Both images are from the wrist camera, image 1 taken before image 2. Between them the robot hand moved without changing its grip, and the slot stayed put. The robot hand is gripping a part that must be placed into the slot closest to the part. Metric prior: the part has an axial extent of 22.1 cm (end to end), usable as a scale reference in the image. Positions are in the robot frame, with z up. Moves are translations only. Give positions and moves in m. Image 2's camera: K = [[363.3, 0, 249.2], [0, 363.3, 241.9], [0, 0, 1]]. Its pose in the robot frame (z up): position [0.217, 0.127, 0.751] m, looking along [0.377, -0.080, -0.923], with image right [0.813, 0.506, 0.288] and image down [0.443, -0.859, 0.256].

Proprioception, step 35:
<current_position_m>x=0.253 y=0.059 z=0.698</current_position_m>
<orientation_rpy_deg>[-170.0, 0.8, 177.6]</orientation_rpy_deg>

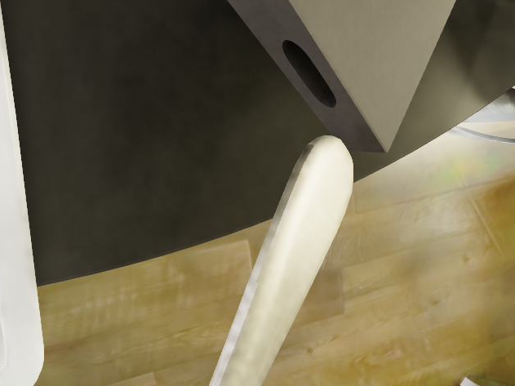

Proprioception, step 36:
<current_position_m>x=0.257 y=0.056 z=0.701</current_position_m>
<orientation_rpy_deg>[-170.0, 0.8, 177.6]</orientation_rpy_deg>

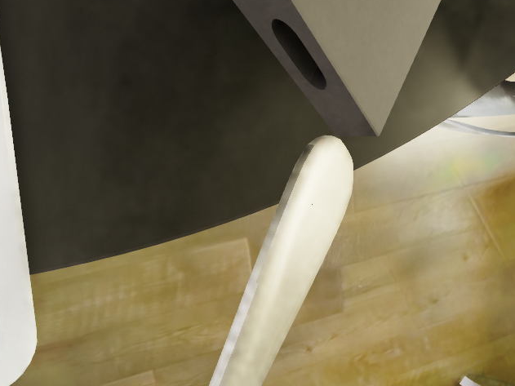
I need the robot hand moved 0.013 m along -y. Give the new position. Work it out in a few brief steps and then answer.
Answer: Now at x=0.257 y=0.056 z=0.701
Move by x=0.000 y=-0.013 z=0.000
x: 0.257 + 0.000 = 0.257
y: 0.056 - 0.013 = 0.043
z: 0.701 + 0.000 = 0.701
Final answer: x=0.257 y=0.043 z=0.701
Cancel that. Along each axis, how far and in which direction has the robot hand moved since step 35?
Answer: x=0.004 y=-0.003 z=0.003
